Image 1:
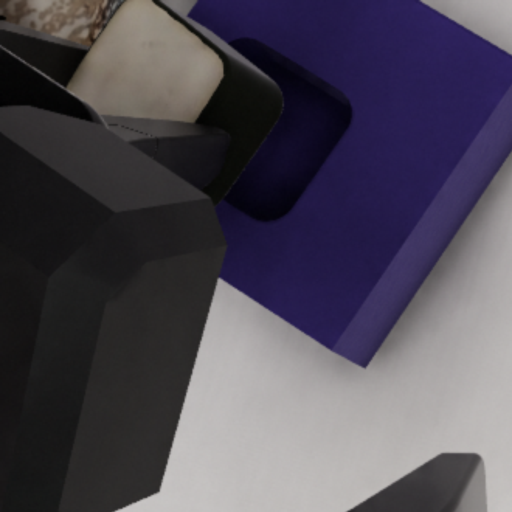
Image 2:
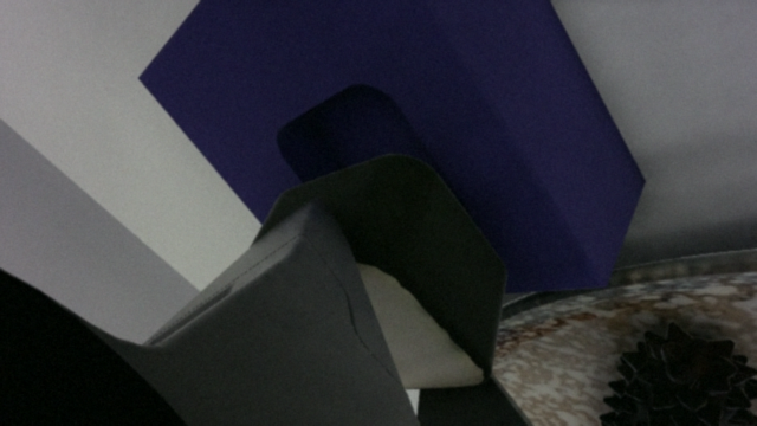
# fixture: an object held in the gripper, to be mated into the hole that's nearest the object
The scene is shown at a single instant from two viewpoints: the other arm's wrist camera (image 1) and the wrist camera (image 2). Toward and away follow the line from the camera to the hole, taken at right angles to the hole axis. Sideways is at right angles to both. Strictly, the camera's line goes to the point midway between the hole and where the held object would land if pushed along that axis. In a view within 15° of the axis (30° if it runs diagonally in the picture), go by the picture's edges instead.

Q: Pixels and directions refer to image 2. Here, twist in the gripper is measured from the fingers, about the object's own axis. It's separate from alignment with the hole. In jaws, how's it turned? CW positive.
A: +6°
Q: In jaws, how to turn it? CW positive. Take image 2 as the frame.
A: -6°
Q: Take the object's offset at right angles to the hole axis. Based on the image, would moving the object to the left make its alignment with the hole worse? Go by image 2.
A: No
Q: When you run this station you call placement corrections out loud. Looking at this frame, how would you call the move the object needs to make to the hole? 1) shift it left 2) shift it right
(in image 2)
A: 1
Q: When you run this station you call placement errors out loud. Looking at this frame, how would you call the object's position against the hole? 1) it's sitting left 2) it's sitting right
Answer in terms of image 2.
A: 2
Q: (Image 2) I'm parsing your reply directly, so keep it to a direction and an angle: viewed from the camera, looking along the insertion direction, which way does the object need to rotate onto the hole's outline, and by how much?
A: counterclockwise 6°
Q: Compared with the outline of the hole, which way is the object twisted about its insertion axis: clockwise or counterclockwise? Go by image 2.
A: It's twisted clockwise.
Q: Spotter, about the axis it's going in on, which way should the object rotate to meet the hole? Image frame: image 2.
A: Counterclockwise
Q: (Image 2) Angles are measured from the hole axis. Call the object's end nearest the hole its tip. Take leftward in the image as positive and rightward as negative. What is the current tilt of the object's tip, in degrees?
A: 14°
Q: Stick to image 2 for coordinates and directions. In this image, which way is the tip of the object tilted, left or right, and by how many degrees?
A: Left, 14 degrees
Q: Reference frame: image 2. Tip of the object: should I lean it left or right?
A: Right.
